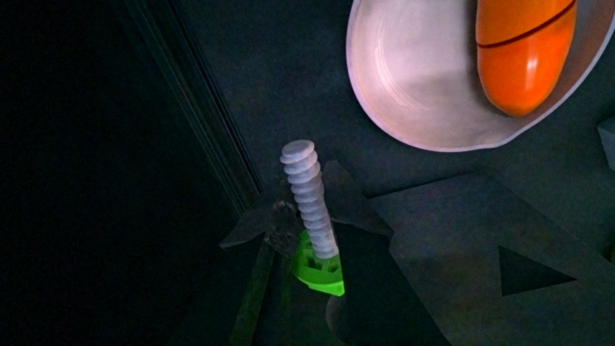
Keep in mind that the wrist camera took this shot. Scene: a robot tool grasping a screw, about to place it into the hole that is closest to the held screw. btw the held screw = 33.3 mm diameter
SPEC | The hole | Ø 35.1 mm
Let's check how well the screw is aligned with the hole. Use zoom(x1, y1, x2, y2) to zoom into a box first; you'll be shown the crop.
zoom(220, 36, 530, 346)
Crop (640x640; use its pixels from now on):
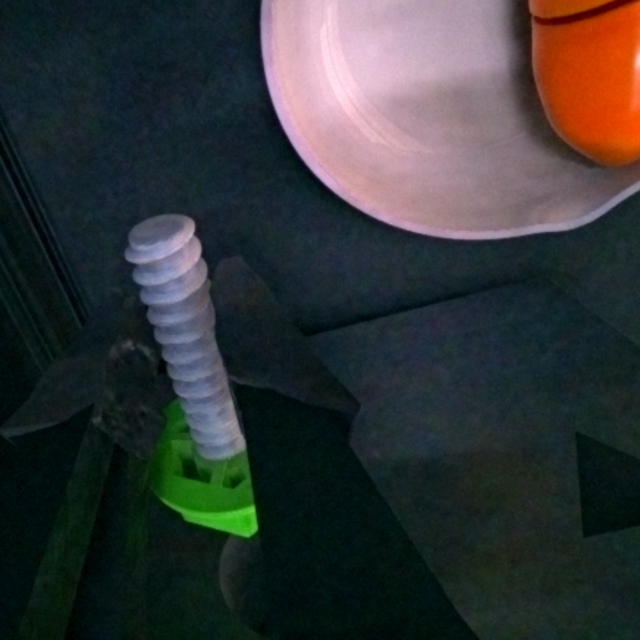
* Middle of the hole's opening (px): (296, 562)
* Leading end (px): (237, 479)
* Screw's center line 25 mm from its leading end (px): (209, 392)
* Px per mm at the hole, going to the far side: 4.1
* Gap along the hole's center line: 26.3 mm
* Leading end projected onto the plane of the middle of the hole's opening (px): (263, 562)
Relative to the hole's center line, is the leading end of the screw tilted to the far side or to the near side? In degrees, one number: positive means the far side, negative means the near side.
4.9
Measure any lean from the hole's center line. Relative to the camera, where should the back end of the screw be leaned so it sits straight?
Away from the camera
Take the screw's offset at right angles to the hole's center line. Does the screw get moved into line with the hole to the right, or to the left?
right
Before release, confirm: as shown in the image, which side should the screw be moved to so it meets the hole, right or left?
Right
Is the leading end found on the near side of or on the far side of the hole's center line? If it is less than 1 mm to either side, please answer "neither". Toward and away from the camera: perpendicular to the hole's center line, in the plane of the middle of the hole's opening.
Far side
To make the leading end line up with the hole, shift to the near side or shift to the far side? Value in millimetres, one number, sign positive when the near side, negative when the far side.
2.2
